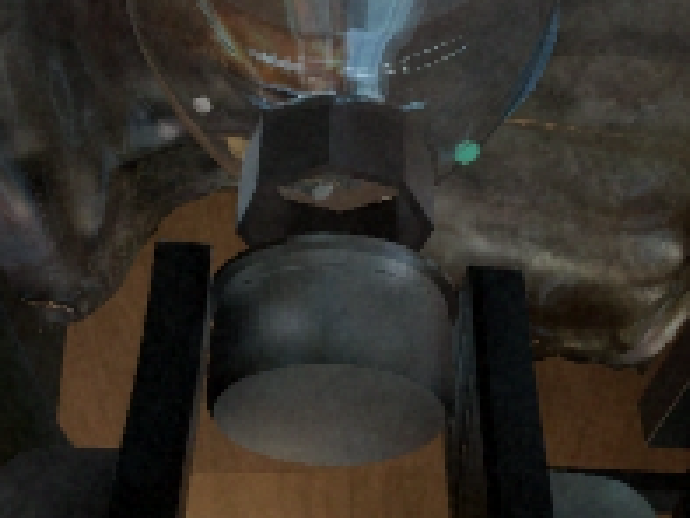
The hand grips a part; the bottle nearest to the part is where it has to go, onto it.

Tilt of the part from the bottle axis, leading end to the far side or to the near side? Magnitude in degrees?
4 deg to the near side

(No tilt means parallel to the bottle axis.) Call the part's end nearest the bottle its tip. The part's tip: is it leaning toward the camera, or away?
toward

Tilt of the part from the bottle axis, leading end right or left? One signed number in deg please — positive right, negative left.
0

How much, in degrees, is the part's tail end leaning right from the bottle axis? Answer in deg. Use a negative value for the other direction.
0

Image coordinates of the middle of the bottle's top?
[335, 229]

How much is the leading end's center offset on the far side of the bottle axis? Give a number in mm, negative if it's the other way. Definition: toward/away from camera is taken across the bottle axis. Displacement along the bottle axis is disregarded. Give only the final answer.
4.3

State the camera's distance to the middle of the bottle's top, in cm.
14.7 cm

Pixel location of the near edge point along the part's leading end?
[335, 230]

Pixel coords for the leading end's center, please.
[333, 301]

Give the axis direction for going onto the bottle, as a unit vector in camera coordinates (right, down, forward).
[0.00, -0.79, 0.62]

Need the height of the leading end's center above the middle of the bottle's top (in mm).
7.7

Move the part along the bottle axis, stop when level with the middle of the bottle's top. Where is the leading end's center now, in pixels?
[334, 251]

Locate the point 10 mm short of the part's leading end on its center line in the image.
[331, 374]

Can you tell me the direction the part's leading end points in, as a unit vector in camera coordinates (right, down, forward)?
[0.01, -0.83, 0.56]
